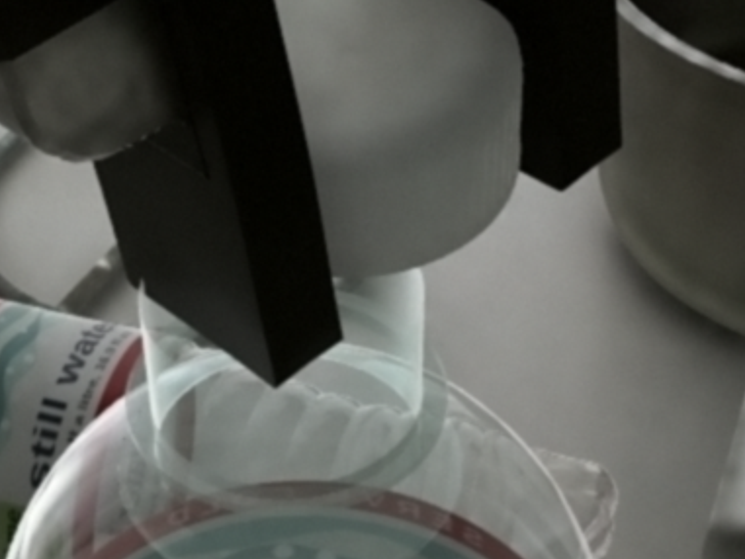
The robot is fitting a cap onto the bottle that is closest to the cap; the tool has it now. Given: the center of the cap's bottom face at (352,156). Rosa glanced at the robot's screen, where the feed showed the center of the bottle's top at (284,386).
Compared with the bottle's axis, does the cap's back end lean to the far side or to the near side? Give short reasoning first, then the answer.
If it were straight, the cap would be seen about 54° from end-on
It's seen about 46° from end-on
Its back end leans 54 - 46 = 8° to the near side, so its leading end points to the far side
Answer: near side
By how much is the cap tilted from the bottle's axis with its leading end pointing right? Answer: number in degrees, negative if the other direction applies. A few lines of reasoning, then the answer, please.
Leading end at (352,156)
10 mm back along its center line: (349,66)
If it were straight, that would be at (351,55)
The difference has a component of 2.3 px left
At about 12.54 px/mm, that's 2.3 / 12.54 = 0.2 mm
Its back end leans asin(0.2 / 10) = 1° that way, so its leading end points right
Answer: 1
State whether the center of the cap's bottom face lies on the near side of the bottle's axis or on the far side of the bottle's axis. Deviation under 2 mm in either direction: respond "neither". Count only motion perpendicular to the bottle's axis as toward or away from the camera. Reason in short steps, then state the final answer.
Leading end at (352,156), bottle at (284,386)
Gap along the axis ≈ 17.8 mm
Pushed straight on, it lands at (354,314)
Its miss has a component of 70.4 px to the far side
Scale that way ≈ 7.48 px/mm
Offset = 70.4 / 7.48 = 9.4 mm
Answer: far side
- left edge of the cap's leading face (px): (190,165)
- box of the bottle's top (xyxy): [124, 283, 447, 505]
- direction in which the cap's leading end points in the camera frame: [0.13, 0.63, 0.76]
